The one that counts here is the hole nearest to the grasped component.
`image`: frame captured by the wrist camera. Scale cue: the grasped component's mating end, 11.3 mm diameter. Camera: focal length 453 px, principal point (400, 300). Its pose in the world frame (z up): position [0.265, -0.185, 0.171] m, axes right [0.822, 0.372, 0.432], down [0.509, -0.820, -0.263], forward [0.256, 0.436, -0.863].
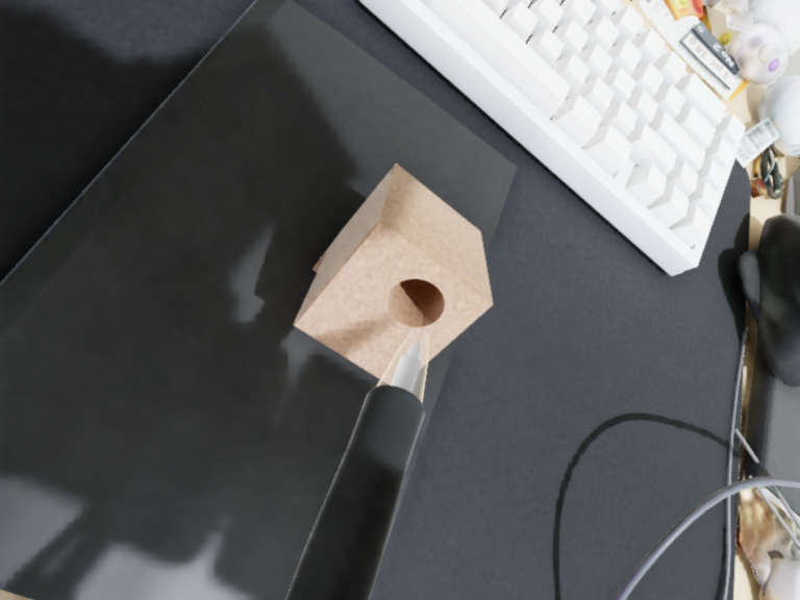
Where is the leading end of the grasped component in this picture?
(420, 333)

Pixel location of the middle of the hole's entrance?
(415, 303)

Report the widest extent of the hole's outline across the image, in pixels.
58 px

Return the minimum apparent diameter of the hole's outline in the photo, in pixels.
48 px

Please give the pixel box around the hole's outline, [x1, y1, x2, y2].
[386, 278, 444, 327]

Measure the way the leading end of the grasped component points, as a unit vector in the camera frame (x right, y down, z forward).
[0.29, -0.70, 0.66]

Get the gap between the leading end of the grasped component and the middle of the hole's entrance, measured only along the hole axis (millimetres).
11.3 mm

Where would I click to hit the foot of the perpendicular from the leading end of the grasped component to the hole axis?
(412, 333)

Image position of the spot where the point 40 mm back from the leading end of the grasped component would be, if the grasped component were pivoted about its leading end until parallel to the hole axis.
(408, 509)

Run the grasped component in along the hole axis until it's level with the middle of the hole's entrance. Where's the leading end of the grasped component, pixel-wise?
(422, 304)

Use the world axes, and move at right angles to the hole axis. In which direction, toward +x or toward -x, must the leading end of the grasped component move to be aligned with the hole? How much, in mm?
-x, 1.3 mm

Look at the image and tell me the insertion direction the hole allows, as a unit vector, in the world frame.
[0.00, 0.84, -0.54]

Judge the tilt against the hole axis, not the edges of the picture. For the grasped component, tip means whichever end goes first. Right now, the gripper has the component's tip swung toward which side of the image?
Right

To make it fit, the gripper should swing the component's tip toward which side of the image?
Left

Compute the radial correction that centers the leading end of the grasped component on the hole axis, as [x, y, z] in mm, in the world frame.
[-1.3, -0.5, -0.7]

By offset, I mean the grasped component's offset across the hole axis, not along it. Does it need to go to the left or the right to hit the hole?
left

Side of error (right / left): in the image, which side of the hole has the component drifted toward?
Right

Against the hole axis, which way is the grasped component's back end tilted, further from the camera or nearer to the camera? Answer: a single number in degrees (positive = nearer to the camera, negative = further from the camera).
-14

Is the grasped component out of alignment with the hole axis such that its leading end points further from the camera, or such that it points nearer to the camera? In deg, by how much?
Nearer, 14 deg

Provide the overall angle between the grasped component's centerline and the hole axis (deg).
18 deg
